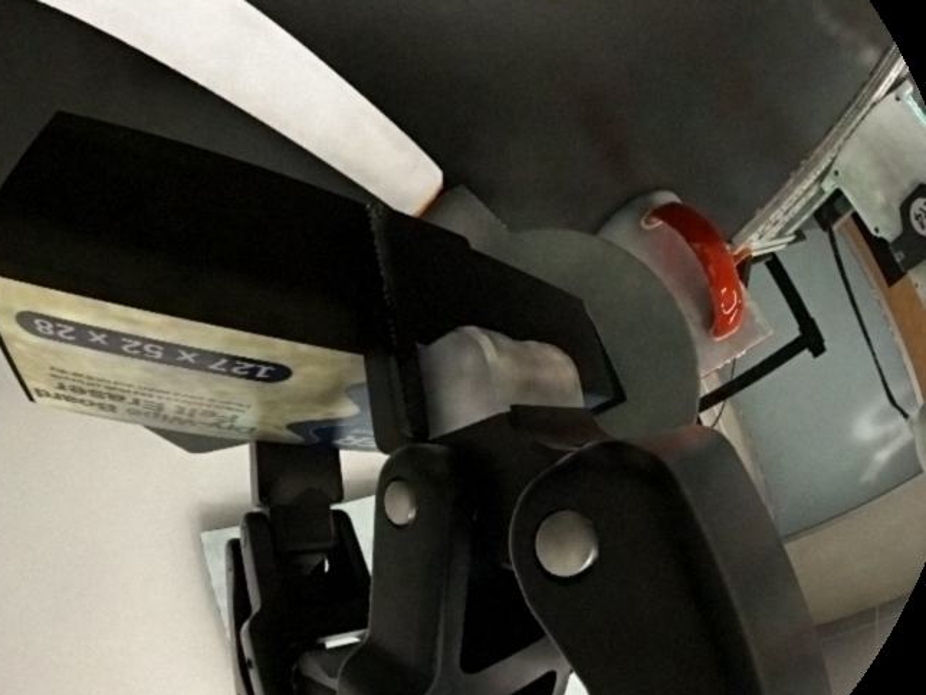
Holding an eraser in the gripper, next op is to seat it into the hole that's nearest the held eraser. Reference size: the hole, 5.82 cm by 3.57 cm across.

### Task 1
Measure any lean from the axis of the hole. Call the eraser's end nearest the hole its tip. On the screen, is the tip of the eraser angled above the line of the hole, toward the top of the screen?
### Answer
No
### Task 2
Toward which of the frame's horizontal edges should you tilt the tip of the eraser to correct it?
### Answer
Toward the top edge
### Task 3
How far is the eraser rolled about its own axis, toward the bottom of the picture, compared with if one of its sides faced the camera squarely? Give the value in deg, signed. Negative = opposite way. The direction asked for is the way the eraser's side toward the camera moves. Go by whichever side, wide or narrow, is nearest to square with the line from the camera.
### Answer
-32
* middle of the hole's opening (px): (530, 387)
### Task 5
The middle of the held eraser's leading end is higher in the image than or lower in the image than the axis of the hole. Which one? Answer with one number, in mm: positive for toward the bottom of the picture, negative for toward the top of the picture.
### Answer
0
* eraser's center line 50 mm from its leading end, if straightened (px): (471, 364)
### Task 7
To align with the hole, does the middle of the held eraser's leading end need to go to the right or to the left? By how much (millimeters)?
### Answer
left, 3 mm
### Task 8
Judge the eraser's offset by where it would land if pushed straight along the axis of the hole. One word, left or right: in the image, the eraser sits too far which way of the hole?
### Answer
right
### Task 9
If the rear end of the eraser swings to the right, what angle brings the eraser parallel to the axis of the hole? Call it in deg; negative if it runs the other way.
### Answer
+24
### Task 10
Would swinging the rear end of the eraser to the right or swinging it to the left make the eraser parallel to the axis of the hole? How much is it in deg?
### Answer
right, 24°
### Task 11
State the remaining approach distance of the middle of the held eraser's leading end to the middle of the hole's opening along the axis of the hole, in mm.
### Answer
Can't tell exactly from nearly end-on: roughly 4 to 20 mm. A look from the side would help.
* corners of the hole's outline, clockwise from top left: (440, 376), (583, 301), (630, 399), (473, 468)
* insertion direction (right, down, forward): [0.56, 0.19, 0.81]
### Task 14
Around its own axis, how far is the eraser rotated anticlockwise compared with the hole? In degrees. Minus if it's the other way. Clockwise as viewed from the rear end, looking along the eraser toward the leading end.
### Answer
-4
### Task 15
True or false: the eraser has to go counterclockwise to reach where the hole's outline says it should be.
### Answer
True.
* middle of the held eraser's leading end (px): (529, 384)
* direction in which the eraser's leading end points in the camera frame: [0.85, 0.20, 0.49]
